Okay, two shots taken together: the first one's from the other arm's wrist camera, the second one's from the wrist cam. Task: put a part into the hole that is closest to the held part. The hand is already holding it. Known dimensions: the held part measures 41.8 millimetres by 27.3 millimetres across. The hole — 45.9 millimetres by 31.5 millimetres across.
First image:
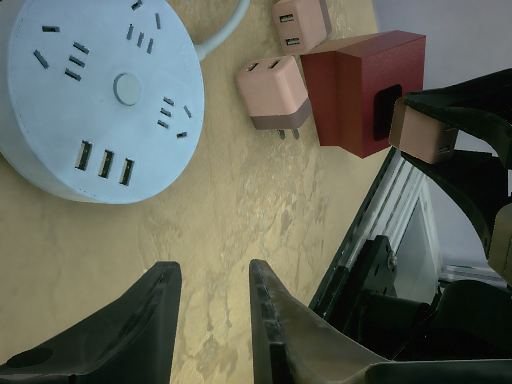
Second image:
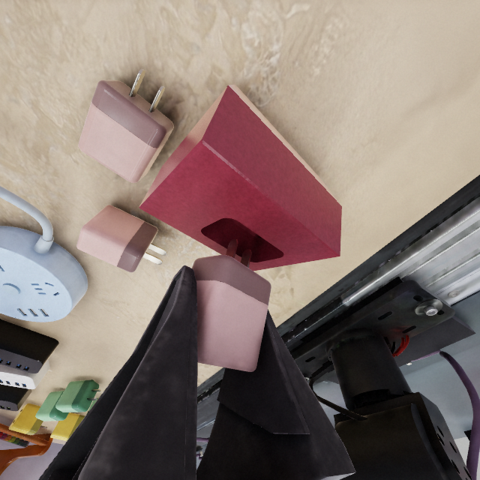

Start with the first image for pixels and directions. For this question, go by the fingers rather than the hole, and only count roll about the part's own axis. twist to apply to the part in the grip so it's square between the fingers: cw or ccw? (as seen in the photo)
ccw

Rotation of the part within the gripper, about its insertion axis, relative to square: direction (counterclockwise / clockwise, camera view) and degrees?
clockwise, 10°

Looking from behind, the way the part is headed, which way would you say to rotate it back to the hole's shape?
Counterclockwise.

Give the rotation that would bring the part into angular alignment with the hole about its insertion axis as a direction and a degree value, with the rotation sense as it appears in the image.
anticlockwise 9 deg

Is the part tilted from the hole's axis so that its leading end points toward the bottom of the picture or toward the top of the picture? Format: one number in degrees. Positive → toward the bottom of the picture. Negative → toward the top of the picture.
-1

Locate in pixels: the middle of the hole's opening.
[387, 113]

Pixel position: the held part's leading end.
[388, 113]

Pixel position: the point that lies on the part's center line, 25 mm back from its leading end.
[410, 122]

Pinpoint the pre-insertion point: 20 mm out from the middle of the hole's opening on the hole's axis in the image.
[405, 120]

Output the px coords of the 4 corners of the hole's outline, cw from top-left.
[373, 93], [402, 82], [400, 131], [373, 143]

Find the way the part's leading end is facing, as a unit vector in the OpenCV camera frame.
[-0.49, -0.44, 0.76]

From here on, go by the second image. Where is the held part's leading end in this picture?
[241, 244]

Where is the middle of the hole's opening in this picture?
[242, 243]

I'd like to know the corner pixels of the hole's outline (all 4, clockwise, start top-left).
[196, 231], [229, 214], [288, 256], [252, 263]

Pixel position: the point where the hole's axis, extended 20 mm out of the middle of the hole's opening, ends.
[234, 275]

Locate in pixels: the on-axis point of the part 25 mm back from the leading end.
[231, 286]

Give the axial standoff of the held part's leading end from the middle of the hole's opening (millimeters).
1.1

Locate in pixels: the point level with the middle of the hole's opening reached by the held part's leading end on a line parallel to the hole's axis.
[241, 243]

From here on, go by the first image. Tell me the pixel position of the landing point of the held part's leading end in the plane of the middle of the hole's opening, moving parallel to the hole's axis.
[387, 112]
